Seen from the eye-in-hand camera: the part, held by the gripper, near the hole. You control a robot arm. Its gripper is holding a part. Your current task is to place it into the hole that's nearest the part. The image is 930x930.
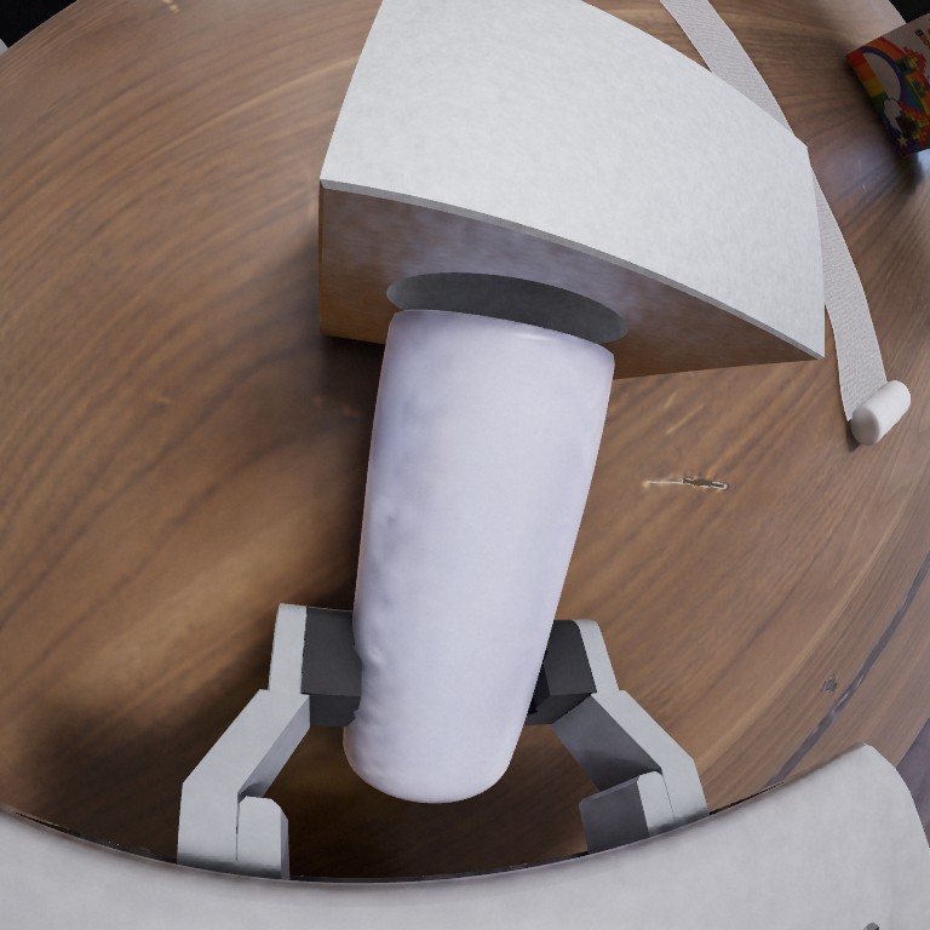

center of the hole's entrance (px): [509, 314]
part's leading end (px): [506, 331]
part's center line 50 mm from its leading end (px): [452, 625]
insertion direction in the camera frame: [0.14, -0.99, -0.05]
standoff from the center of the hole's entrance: 2.7 mm
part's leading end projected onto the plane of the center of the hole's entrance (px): [508, 314]
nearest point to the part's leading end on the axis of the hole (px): [506, 331]

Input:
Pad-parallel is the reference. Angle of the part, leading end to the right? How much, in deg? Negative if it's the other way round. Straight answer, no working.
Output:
-0.9

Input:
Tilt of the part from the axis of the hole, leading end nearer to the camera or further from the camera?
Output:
nearer
